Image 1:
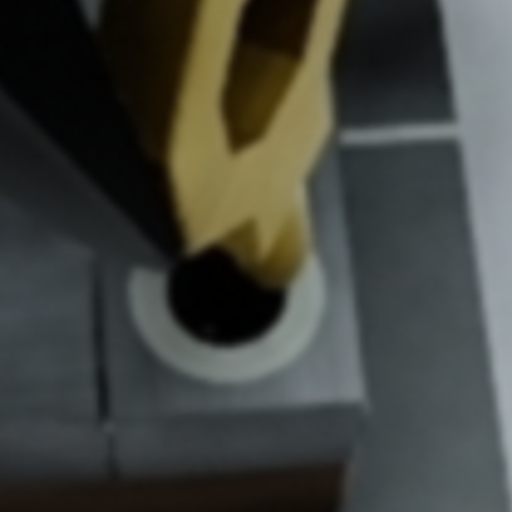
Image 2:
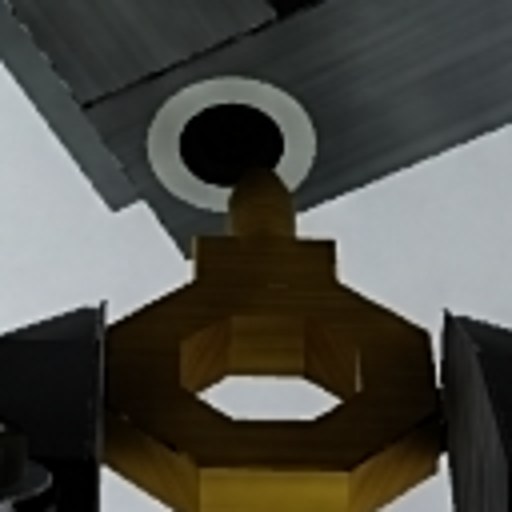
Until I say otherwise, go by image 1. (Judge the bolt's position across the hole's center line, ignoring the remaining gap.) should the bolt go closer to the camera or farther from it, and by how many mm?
closer to the camera, 1.3 mm

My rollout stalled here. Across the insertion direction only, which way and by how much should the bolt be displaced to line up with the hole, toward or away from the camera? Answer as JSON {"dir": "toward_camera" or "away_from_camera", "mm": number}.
{"dir": "toward_camera", "mm": 1.3}

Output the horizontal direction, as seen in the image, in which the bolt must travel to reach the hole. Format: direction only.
left

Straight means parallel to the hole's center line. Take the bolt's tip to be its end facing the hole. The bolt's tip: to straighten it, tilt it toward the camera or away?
Away, by 2.4°.

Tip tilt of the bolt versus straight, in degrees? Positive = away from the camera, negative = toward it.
-2.4°

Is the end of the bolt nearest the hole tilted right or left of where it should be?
right

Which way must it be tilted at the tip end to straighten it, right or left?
left
